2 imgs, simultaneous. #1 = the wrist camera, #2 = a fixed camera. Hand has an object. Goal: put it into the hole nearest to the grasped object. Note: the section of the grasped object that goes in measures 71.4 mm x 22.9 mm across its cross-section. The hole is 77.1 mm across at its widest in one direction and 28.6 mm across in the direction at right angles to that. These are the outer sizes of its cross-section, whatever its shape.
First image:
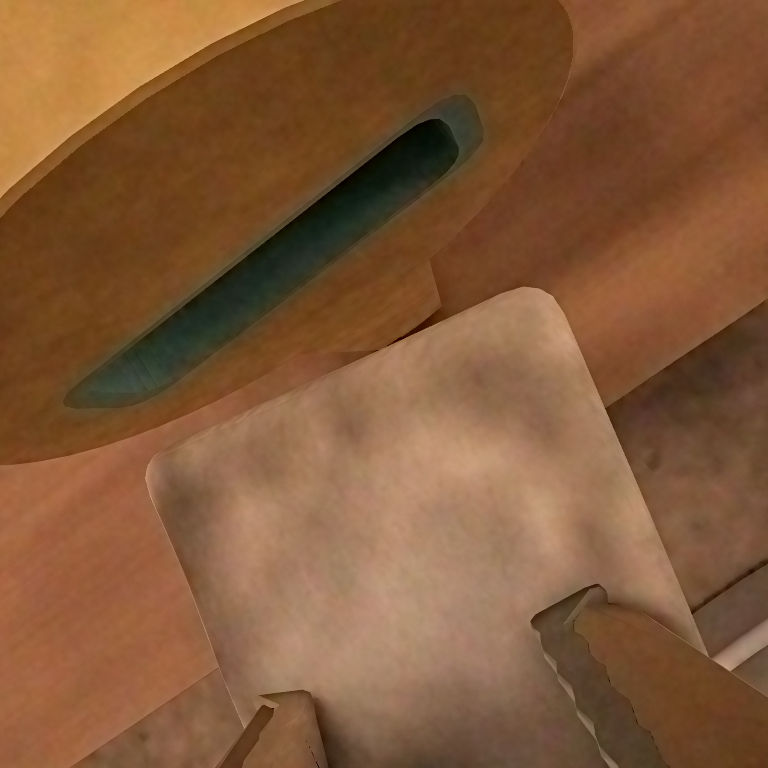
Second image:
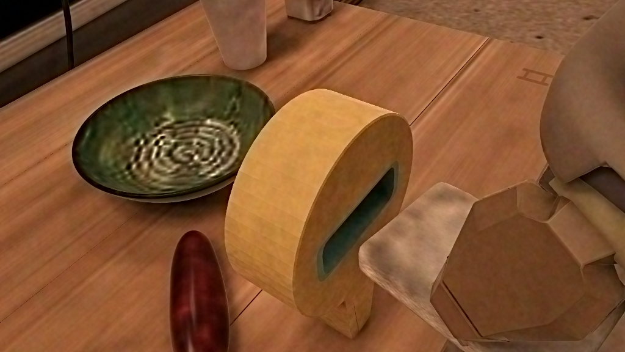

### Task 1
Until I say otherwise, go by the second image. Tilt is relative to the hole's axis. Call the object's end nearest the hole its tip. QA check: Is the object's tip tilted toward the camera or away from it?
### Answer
The tip is tilted 6° away from the camera.

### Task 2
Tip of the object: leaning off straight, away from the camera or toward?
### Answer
Away

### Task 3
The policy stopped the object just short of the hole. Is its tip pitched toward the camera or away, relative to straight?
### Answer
Its tip is pitched away from the camera.

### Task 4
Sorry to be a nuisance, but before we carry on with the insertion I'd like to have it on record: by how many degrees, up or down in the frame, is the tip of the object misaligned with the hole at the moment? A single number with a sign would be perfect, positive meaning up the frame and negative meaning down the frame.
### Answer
+10°

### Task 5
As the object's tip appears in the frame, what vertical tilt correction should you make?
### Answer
Tip tilted down

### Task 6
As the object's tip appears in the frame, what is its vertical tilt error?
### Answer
Tip tilted up

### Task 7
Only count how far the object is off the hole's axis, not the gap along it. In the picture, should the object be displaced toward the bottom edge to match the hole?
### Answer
Yes

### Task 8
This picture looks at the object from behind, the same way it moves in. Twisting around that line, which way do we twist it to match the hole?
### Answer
Clockwise.

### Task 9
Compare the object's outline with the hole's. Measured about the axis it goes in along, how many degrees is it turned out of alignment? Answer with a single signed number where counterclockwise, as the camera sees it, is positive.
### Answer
+2 degrees

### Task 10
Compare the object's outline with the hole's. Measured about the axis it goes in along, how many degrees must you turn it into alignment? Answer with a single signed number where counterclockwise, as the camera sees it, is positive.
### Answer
-2 degrees

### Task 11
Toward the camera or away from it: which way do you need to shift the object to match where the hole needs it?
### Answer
Away

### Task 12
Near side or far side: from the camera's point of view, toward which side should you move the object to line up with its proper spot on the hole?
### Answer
Far side
